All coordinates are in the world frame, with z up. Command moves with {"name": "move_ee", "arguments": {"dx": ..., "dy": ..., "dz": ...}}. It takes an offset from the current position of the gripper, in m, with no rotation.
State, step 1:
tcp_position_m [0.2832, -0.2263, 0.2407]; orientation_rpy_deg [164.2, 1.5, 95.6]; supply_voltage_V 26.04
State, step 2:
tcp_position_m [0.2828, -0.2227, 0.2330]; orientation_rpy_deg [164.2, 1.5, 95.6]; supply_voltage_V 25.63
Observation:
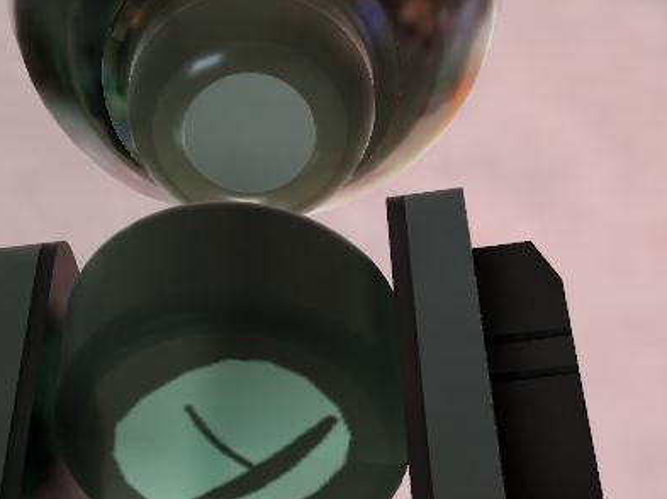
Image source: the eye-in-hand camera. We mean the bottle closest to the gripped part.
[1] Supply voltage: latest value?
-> 25.63 V

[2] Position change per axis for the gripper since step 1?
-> [-0.0004, 0.0036, -0.0077]
